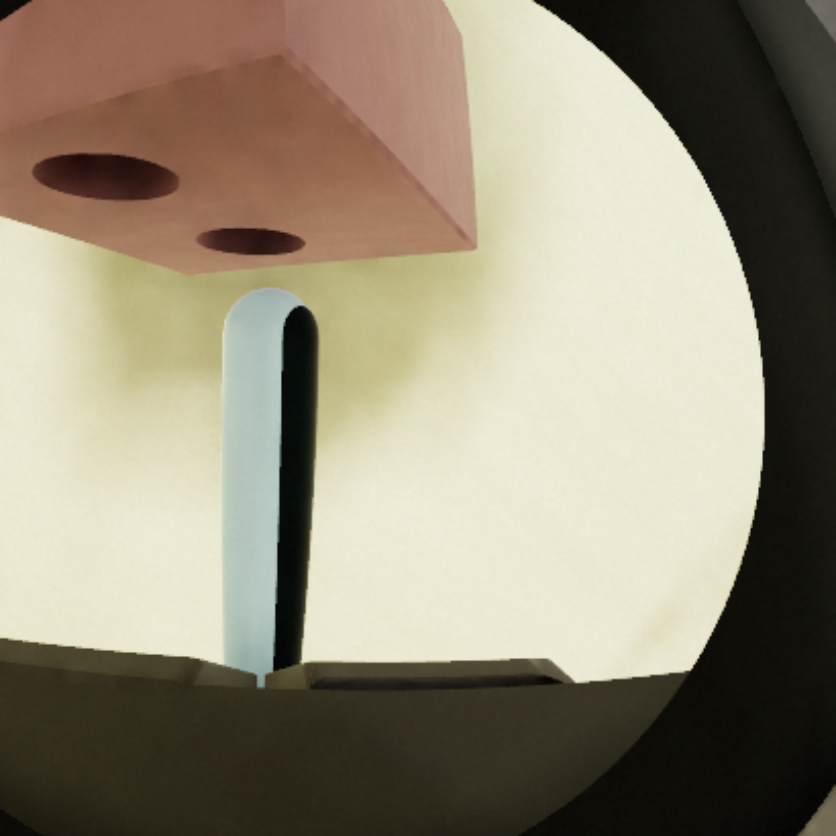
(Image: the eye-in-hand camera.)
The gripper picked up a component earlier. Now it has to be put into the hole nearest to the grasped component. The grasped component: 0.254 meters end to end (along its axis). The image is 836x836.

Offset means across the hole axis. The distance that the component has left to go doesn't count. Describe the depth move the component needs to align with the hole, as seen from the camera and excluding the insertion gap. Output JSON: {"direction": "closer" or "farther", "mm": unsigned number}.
{"direction": "farther", "mm": 3.2}
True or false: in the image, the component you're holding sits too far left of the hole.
False
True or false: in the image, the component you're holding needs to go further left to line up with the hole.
True
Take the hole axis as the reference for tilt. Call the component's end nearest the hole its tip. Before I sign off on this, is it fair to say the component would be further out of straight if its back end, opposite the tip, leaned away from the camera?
No
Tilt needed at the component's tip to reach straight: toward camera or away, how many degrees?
Toward, 5°
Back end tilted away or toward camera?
toward
